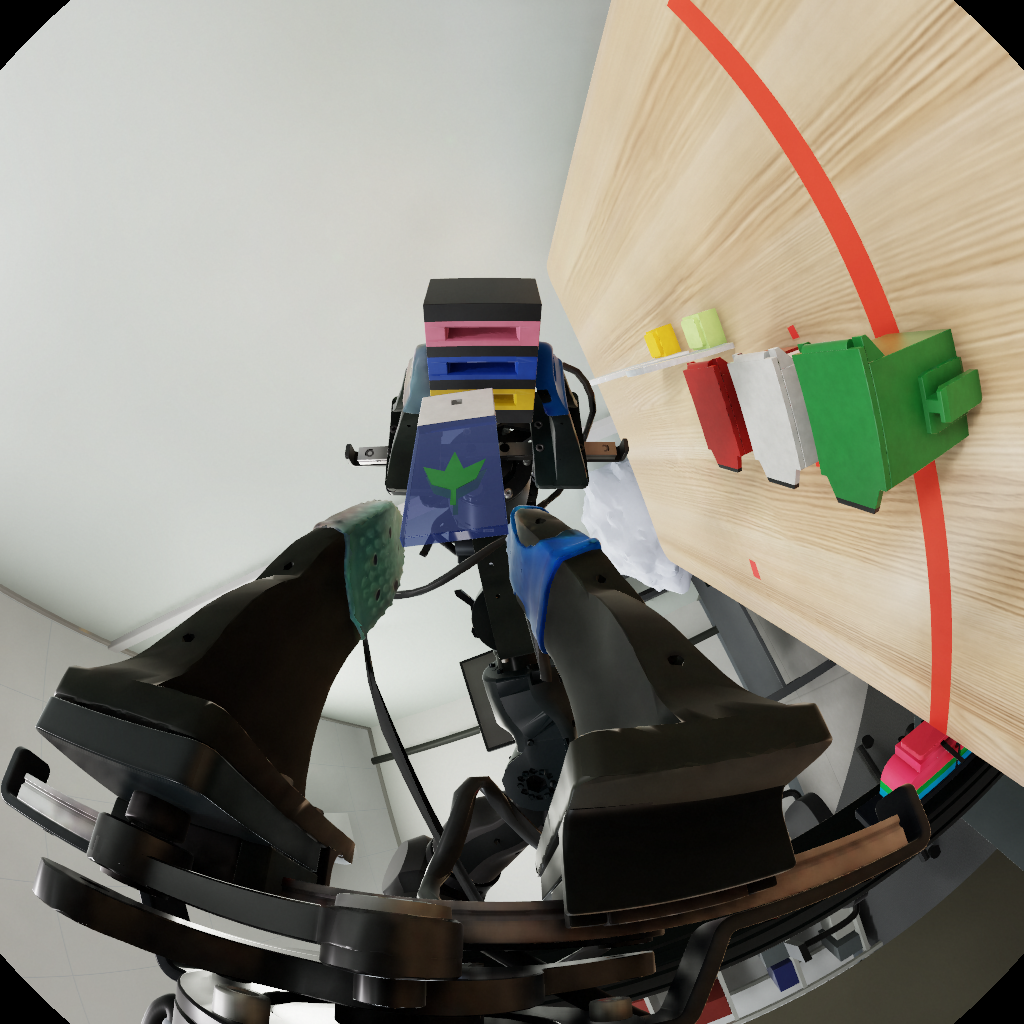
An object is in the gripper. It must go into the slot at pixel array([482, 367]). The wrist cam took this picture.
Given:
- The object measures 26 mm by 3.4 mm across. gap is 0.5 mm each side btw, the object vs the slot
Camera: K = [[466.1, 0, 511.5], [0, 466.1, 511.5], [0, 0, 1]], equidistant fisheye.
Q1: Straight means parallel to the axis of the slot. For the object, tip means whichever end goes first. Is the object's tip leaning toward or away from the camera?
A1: It's leaning away from the camera.
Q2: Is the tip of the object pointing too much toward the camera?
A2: No
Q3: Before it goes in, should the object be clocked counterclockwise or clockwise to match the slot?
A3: clockwise
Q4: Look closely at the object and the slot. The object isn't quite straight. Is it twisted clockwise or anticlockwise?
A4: anticlockwise
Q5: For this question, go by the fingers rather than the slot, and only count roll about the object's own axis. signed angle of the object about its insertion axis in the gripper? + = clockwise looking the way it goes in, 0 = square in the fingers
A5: -7.3°
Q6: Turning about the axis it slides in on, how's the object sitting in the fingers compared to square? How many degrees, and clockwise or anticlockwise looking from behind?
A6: 7.3 degrees anticlockwise
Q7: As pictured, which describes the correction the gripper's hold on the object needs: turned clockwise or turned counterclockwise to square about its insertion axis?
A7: It needs to be turned clockwise.
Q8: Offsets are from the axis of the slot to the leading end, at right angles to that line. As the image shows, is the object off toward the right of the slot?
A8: No
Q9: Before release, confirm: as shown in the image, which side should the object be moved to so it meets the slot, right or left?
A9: Right
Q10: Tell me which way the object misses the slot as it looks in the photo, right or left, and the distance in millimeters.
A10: Left, 9 millimeters
